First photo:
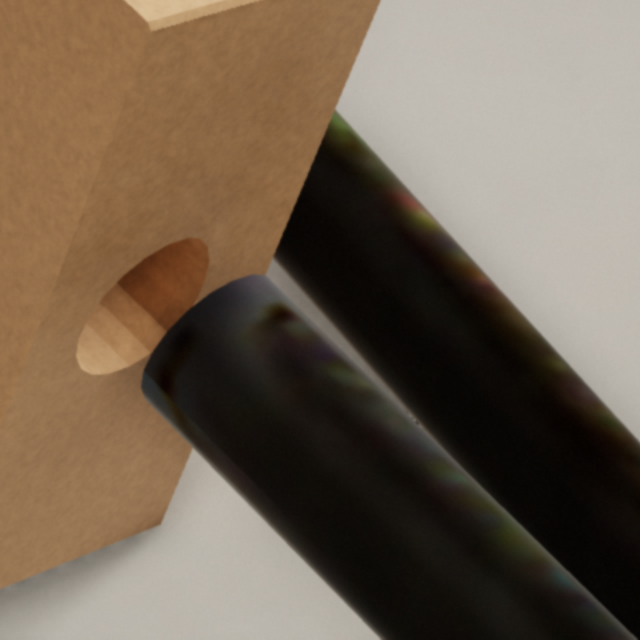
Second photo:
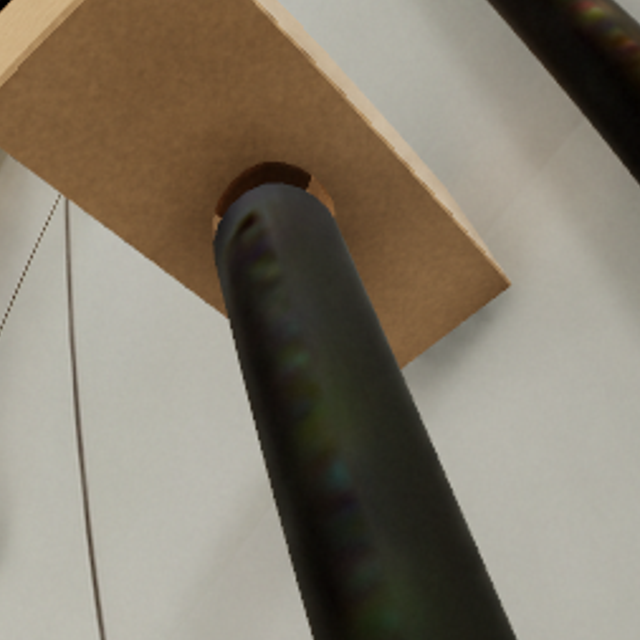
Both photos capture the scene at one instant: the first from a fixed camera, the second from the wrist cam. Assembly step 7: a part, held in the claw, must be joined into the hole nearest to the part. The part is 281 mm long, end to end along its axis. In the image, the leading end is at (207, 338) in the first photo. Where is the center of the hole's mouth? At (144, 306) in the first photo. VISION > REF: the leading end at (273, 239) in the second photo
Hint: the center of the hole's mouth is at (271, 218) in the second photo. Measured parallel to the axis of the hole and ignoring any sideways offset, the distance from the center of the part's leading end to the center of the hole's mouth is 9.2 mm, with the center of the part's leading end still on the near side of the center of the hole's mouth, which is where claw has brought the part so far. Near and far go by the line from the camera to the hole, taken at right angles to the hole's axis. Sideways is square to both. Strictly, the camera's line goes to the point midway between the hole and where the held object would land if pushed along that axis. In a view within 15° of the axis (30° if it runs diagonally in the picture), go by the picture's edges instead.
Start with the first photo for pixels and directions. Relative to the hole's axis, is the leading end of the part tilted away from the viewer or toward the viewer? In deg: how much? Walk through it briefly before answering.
If it were straight, the part would be seen about 64° from end-on
It's seen about 62° from end-on
Its rear end leans 64 - 62 = 2° toward the viewer, so its leading end points away from the viewer
=> Away, 2 degrees
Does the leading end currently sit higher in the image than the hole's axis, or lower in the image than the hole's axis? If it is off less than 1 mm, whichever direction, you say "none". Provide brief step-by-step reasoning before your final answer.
Leading end at (207, 338), hole at (144, 306)
Gap along the axis ≈ 9.2 mm
Pushed straight in, it lands at (154, 286)
Its miss has a component of 20.9 px toward the top of the picture
Scale that way ≈ 9.09 px/mm
Offset = 20.9 / 9.09 = 2.3 mm
=> Higher
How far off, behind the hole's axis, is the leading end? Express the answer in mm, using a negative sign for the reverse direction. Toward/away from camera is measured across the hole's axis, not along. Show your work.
The first photo: leading end at (207, 338), hole at (144, 306)
The second photo: leading end at (273, 239), hole at (271, 218)
Let g be the gap along the axis, d the offset away from the first photo's camera, and s the offset downward in the first photo
s ≈ -2.3 mm
In the first photo it looks 7.4 mm out along the axis: 0.89 g + 0.45 d = 7.4
In the second photo it looks -0.8 mm across the axis (right is positive): 0.94 d - 0.35 s = -0.8
Solving: g = 9.2 mm, d = -1.7 mm
=> -1.7
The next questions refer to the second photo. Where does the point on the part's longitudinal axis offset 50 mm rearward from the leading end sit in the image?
(368, 518)
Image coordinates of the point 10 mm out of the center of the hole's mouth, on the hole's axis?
(286, 255)
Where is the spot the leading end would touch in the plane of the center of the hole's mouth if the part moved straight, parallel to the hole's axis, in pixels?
(260, 206)
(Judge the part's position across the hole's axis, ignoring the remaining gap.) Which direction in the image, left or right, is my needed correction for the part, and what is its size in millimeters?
Right, 0.9 mm
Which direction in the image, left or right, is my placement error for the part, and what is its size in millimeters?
Left, 0.9 mm
